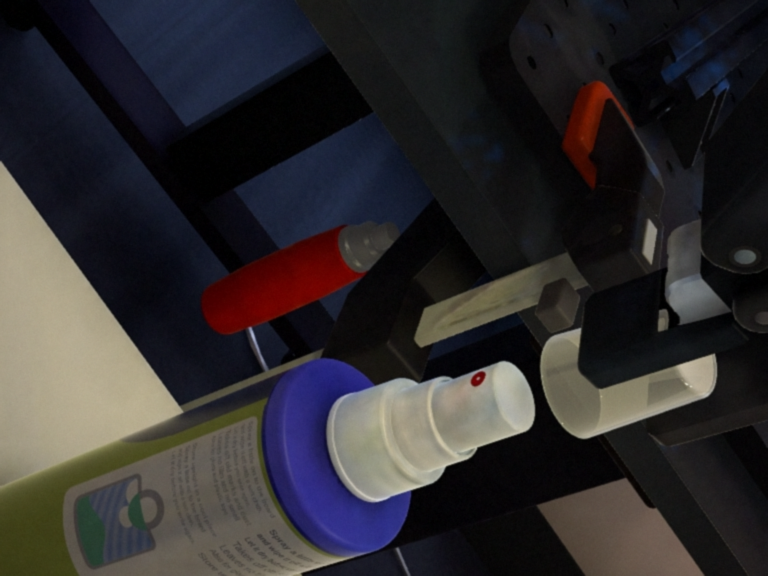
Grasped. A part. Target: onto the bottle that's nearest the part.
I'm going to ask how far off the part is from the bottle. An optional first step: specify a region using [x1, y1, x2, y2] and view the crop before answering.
[450, 280, 650, 480]
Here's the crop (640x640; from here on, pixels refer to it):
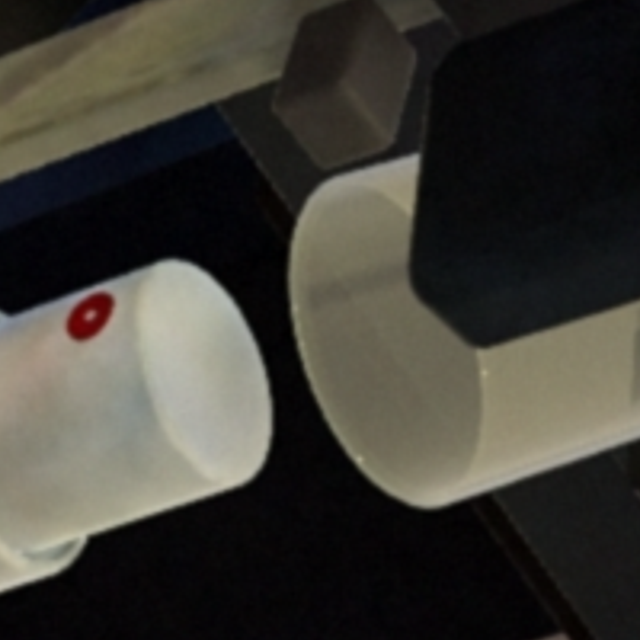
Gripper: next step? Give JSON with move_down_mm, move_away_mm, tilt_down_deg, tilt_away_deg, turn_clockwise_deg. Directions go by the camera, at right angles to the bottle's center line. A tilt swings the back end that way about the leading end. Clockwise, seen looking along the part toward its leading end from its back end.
{"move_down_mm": -2.2, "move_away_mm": 0.3, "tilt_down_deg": -1, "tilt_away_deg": 3, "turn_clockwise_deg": 0}
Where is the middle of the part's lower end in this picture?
(389, 340)
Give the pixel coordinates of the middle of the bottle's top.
(209, 369)
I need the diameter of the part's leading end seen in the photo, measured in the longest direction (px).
346 px
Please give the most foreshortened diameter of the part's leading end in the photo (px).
175 px
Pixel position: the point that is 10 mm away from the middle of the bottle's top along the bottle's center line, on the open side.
(323, 330)
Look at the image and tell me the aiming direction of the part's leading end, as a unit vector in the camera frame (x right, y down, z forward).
[-0.75, 0.30, 0.59]
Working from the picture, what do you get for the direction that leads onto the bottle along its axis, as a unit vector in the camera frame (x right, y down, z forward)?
[-0.77, 0.33, 0.55]
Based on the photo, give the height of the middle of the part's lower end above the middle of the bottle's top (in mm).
14.9 mm
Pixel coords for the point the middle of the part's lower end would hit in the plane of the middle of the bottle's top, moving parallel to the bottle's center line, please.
(218, 399)
